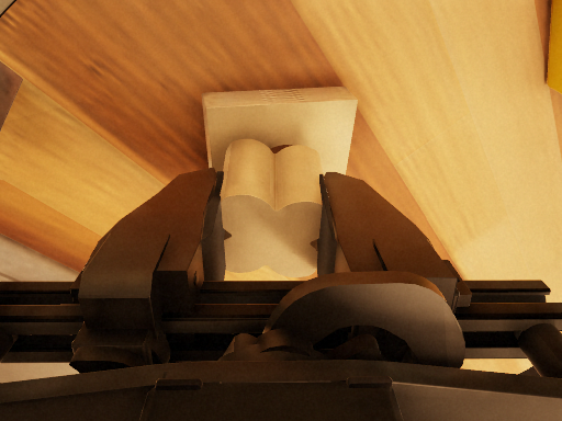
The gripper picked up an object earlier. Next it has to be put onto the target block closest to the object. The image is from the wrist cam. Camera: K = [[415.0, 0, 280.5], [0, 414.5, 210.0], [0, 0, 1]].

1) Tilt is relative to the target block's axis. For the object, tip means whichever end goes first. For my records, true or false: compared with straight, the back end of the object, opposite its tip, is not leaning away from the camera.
True

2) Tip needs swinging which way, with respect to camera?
Toward the camera.

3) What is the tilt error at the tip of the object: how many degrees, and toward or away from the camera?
8° away from the camera

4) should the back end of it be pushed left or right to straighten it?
right

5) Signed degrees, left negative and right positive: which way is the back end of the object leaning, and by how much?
-12°

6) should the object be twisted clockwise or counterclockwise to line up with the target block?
counterclockwise

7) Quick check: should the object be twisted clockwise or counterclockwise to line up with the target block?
counterclockwise

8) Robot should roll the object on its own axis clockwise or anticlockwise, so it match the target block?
anticlockwise

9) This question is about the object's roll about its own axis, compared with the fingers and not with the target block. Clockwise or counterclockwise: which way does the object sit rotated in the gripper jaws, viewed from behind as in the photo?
Clockwise

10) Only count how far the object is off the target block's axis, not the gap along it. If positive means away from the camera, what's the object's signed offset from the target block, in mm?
-2.7 mm

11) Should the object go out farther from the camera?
Yes

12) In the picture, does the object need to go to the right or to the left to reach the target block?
It needs to go to the right.

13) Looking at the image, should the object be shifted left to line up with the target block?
No
